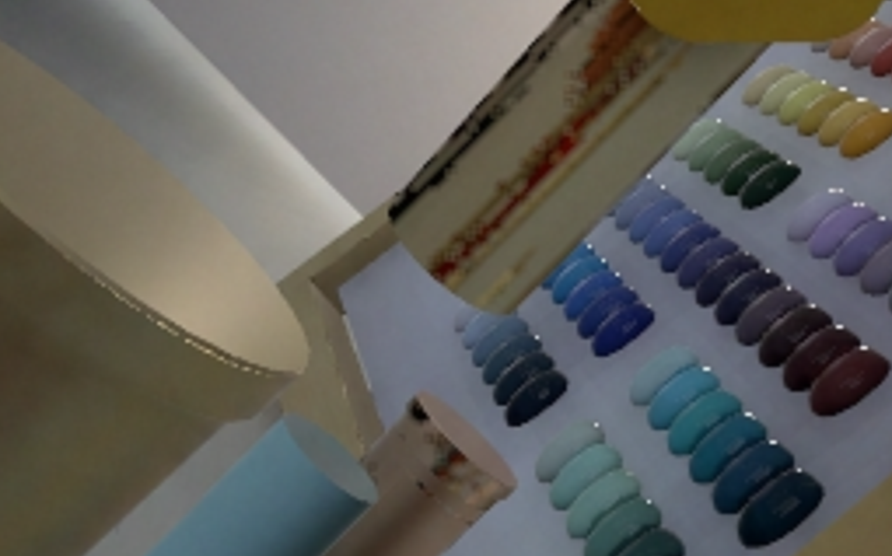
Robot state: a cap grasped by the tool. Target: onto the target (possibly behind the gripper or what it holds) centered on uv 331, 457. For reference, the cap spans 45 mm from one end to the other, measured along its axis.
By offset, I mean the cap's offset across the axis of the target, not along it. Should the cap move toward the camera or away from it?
toward
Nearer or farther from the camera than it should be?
farther
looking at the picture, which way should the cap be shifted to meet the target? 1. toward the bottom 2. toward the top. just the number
1
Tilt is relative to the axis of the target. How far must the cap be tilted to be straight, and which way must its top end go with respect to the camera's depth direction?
14 degrees, top end away from the camera
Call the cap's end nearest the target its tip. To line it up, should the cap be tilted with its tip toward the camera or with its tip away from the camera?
Tilt it 14° with its tip toward the camera.
